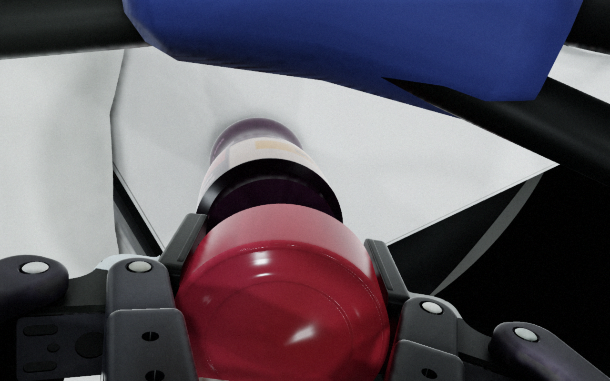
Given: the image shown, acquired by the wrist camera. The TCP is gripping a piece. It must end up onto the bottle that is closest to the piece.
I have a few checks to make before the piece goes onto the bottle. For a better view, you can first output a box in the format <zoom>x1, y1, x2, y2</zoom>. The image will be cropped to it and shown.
<zoom>100, 11, 470, 381</zoom>
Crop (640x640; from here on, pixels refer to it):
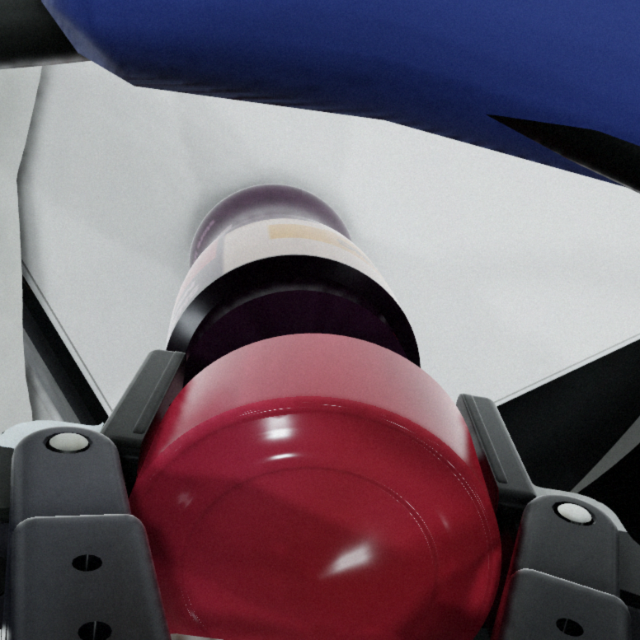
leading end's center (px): (314,482)
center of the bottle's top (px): (298,404)
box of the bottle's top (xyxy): [177, 289, 414, 509]
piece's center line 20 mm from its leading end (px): (310,566)
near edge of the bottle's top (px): (277,290)
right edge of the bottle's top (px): (415,382)
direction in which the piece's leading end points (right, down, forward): [-0.02, -0.35, 0.93]
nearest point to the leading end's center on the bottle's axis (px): (308,463)
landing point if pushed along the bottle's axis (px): (302,421)
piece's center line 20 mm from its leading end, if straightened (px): (328,556)

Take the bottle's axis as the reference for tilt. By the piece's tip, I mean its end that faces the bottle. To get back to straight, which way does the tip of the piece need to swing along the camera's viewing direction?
Away from the camera

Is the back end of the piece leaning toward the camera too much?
No

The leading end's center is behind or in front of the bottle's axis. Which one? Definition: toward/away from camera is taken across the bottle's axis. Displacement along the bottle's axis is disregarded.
behind

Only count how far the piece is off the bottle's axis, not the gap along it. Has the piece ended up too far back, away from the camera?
Yes

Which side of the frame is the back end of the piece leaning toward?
Left

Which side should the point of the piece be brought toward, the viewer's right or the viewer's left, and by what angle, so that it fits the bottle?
The viewer's left, 7°
